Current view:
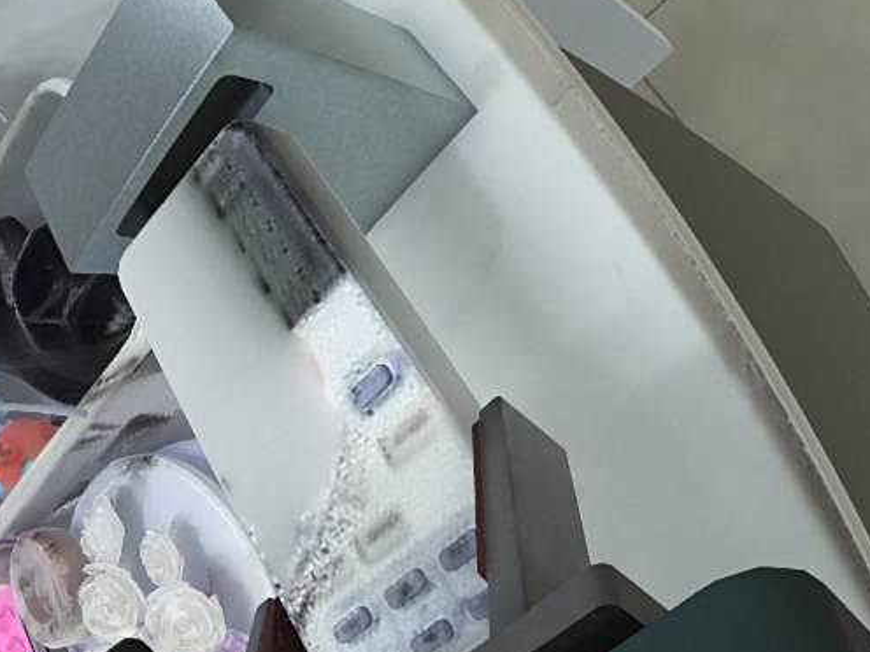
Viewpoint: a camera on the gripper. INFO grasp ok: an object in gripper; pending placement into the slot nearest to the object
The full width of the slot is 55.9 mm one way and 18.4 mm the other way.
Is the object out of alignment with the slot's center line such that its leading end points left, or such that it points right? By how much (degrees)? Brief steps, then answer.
Leading end at (192, 194)
50 mm back along its center line: (290, 358)
If it were straight, that would be at (289, 359)
The difference has a component of 1.4 px right
At about 4.74 px/mm, that's 1.4 / 4.74 = 0.3 mm
Its back end leans asin(0.3 / 50) = 0° that way
Answer: 0°
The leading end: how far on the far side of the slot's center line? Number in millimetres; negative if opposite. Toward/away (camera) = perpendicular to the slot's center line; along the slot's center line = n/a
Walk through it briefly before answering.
Leading end at (192, 194), slot at (191, 162)
Gap along the axis ≈ 15.7 mm
Pushed straight in, it lands at (167, 151)
Its miss has a component of 22.2 px closer to the camera
Scale that way ≈ 2.48 px/mm
Offset = 22.2 / 2.48 = 9.0 mm
Answer: -9.0
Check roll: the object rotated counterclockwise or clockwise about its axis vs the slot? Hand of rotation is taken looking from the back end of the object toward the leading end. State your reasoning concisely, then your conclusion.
Across its leading end, its midline runs from (138, 262) to (253, 121)
Matched to the slot, that would run from (145, 263) to (246, 119)
So it's rolled about 5° clockwise
Answer: clockwise
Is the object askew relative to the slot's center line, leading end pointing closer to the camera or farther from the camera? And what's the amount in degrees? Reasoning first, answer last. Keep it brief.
If it were straight, the object would be seen about 53° from end-on
It's seen about 53° from end-on
Its back end leans 53 - 53 = 0°
Answer: 0°
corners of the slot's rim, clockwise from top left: (223, 71), (278, 86), (165, 240), (111, 236)
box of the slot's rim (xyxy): [111, 71, 278, 240]
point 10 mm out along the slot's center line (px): (207, 189)
